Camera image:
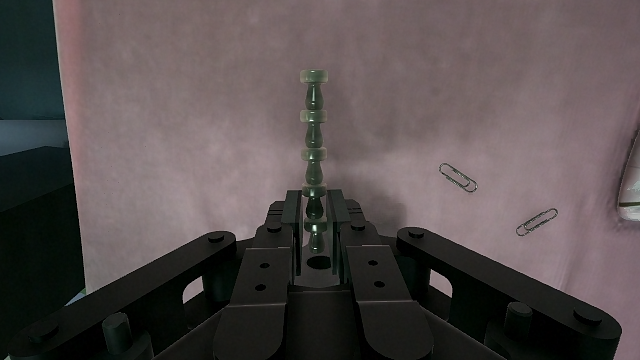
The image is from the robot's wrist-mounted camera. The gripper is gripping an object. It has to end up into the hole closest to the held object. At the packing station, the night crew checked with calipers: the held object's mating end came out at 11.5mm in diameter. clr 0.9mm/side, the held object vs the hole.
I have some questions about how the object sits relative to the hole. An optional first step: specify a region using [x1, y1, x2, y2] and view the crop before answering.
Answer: [240, 120, 400, 280]
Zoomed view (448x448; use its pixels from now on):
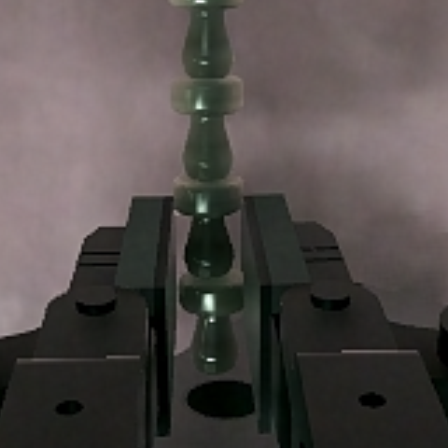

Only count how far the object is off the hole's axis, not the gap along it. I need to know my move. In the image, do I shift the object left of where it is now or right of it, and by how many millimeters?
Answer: Right of it, 2 mm

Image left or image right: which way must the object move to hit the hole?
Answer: Image right

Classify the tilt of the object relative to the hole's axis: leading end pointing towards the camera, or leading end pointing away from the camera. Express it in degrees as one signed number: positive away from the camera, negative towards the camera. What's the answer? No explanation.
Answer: -2

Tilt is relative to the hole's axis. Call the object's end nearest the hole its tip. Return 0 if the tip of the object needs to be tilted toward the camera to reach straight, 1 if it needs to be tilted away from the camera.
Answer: 1

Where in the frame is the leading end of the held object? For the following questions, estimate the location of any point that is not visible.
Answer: [214, 368]

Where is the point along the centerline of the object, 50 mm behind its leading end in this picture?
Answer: [210, 68]

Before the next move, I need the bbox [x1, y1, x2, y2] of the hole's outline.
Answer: [186, 380, 265, 418]

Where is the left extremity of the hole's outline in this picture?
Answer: [186, 398]

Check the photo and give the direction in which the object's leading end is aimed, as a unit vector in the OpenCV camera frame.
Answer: [0.01, 0.97, 0.22]

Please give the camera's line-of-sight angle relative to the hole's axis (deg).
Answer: 62°

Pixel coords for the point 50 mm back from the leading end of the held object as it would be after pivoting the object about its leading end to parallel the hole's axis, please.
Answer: [215, 70]

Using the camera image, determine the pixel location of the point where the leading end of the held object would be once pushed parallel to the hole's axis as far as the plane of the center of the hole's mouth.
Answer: [214, 398]
